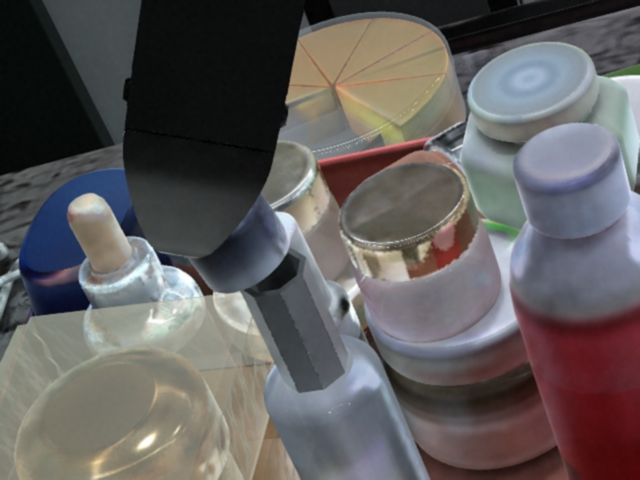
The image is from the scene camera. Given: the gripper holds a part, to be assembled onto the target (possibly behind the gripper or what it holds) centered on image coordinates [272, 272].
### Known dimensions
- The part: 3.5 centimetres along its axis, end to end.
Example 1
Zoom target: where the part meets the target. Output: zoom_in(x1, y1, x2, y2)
zoom_in(180, 210, 340, 370)
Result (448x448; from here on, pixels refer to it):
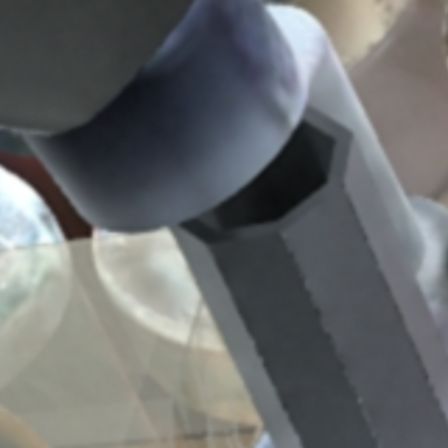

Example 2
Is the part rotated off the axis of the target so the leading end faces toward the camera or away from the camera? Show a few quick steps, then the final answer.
Leading end at (189, 135)
10 mm back along its center line: (125, 44)
If it were straight, that would be at (145, 38)
The difference has a component of 4.3 px away from the camera
At about 7.4 px/mm, that's 4.3 / 7.4 = 0.6 mm
Its upper end leans asin(0.6 / 10) = 3° that way, so its leading end points toward the camera
So: Toward

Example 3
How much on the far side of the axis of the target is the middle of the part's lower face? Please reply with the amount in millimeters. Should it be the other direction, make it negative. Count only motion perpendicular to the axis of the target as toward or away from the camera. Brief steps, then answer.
Leading end at (189, 135), target at (258, 173)
Gap along the axis ≈ 8.2 mm
Pushed straight on, it lands at (225, 211)
Its miss has a component of 21.0 px toward the camera
Scale that way ≈ 7.58 px/mm
Offset = 21.0 / 7.58 = 2.8 mm
So: -2.8

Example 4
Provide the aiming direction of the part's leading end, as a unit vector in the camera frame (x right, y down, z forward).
[0.46, 0.70, 0.54]
